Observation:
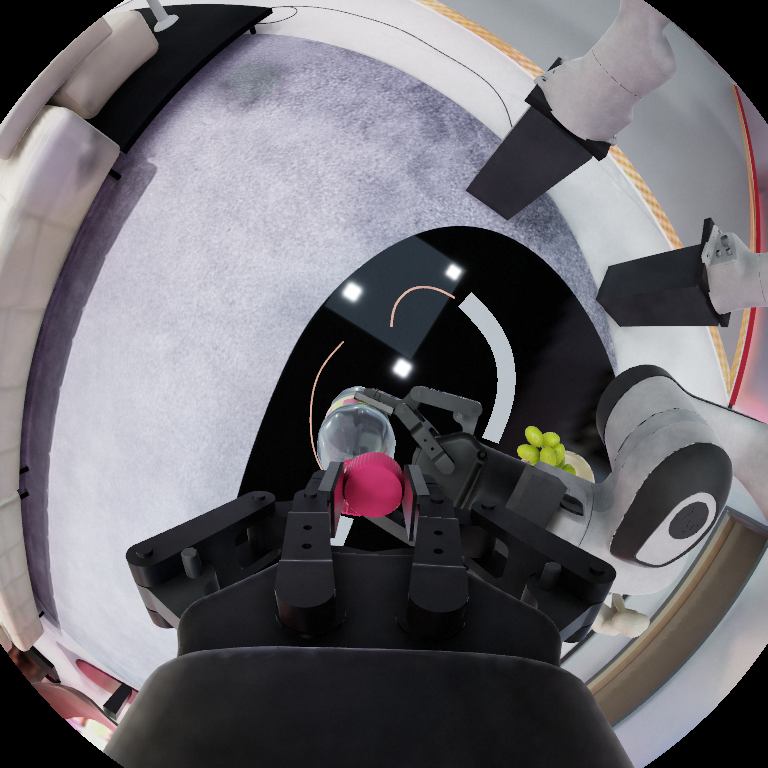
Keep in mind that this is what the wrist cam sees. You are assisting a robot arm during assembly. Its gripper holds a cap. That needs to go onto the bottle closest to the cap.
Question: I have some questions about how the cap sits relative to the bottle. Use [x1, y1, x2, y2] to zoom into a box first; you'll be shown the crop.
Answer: [270, 390, 420, 540]
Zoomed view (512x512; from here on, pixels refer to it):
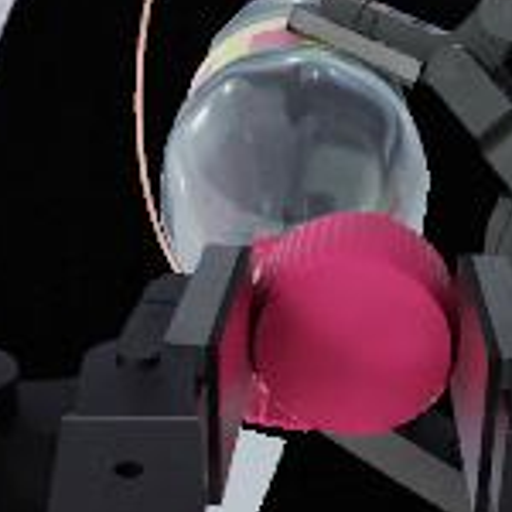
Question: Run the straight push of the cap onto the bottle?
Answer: No. Swing the cap's back end 4° to the right, pivoting on its leading end. Move the cap 10.4 mm to the left and 11.9 mm away from the viewer. Then guide it straight on.
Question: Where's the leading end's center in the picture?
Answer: x=354, y=305
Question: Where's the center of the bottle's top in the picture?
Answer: x=290, y=366
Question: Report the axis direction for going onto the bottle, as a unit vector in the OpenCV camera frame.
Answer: [-0.08, -0.13, 0.99]
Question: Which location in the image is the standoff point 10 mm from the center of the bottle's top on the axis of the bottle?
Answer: x=290, y=396
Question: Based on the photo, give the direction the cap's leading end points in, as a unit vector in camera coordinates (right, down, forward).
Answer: [-0.01, -0.11, 0.99]
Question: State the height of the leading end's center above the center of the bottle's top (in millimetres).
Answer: 3.9 mm
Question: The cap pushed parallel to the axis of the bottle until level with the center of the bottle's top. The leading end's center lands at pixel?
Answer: x=353, y=295
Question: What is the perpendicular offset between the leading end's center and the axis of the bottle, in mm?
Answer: 15.8 mm
